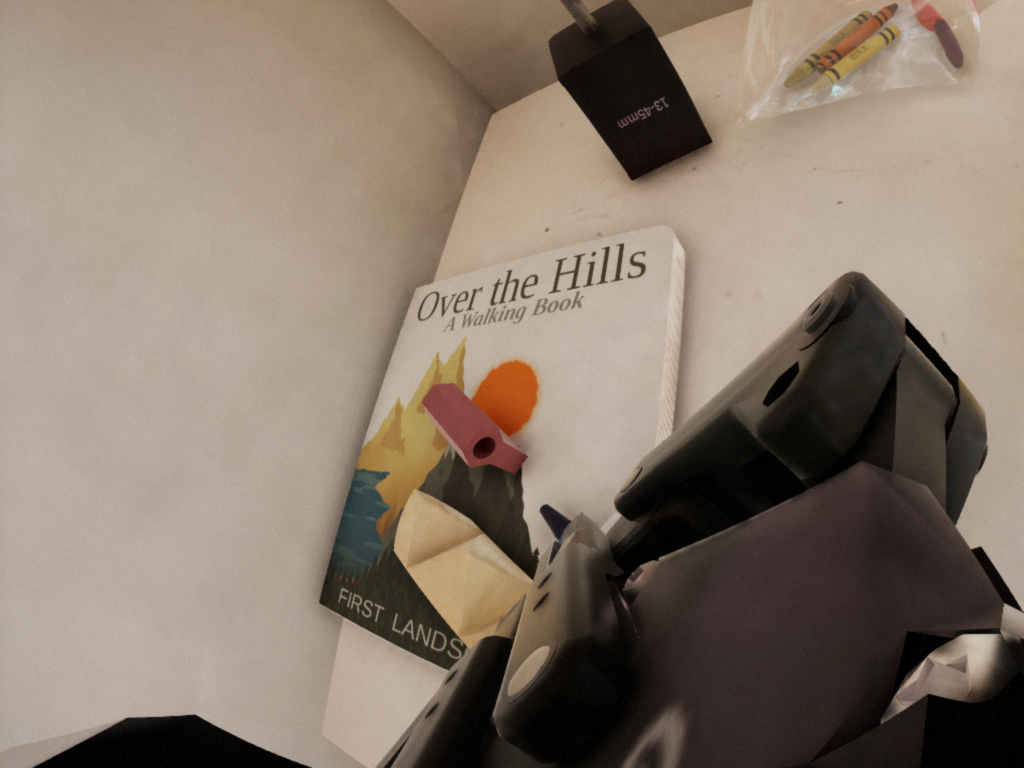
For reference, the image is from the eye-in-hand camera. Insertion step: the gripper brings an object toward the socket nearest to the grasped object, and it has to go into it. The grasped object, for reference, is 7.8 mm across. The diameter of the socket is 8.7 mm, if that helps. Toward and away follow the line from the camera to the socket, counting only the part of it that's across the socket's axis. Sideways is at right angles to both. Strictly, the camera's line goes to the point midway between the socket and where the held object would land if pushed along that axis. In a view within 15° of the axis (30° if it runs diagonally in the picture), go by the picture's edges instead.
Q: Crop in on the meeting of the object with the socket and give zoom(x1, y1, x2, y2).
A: zoom(430, 400, 580, 550)
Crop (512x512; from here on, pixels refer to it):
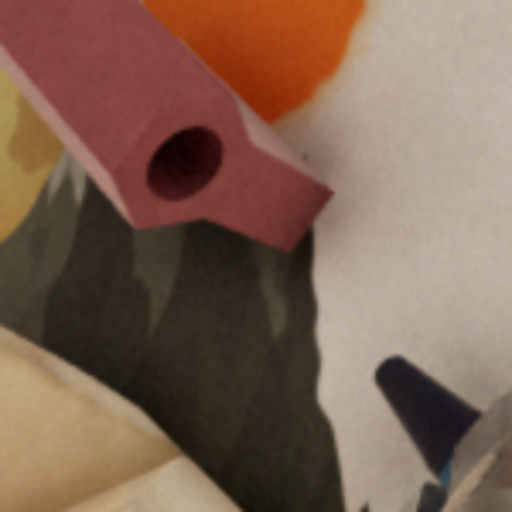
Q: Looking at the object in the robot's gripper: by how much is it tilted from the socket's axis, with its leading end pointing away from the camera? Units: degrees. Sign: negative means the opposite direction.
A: -5
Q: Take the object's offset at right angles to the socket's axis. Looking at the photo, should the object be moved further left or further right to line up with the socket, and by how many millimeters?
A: Further left, 0.7 mm
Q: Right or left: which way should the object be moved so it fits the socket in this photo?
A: left
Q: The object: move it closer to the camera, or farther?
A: Closer
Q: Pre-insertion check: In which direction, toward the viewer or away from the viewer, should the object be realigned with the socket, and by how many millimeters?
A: Toward the viewer, 7.9 mm
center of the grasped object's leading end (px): (386, 367)
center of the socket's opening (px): (185, 164)
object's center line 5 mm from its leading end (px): (419, 402)
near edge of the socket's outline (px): (164, 141)
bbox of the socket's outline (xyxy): [146, 126, 223, 201]
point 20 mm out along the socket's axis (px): (293, 280)
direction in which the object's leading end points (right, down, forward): [-0.56, -0.49, 0.67]
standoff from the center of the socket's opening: 28.6 mm
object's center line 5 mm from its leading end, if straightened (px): (418, 400)
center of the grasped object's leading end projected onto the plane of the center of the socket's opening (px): (227, 198)
